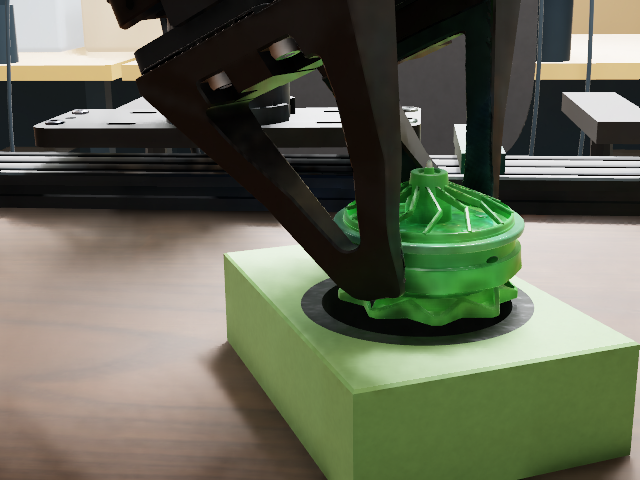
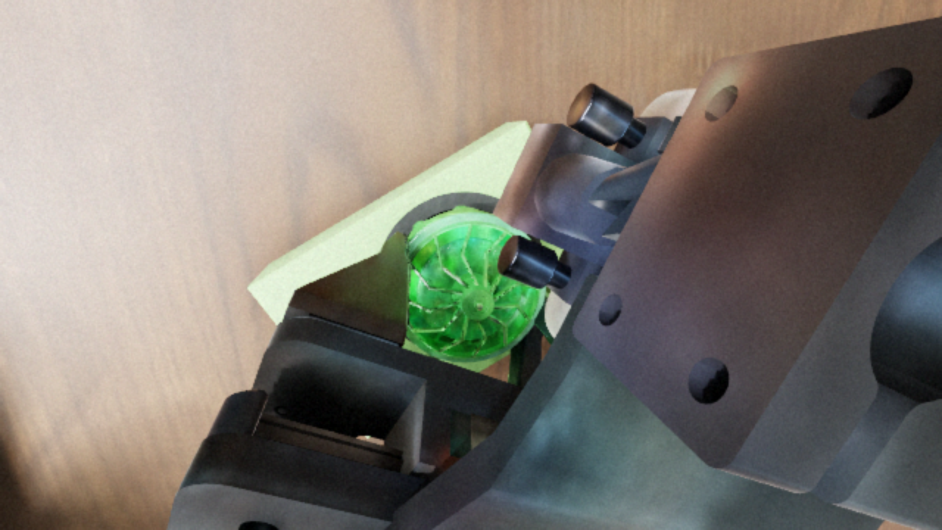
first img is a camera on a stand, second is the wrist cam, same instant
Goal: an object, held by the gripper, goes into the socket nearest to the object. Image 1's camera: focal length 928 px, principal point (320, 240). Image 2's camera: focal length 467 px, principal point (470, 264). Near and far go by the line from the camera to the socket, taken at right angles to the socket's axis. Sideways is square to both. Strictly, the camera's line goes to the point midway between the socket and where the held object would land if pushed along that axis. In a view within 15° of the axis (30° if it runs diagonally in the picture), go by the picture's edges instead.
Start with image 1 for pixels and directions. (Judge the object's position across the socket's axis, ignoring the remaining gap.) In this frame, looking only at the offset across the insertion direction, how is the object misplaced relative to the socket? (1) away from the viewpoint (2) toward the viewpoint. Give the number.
1
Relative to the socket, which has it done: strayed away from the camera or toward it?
away
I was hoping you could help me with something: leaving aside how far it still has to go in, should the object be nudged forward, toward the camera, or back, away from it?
forward
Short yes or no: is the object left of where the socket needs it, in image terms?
No
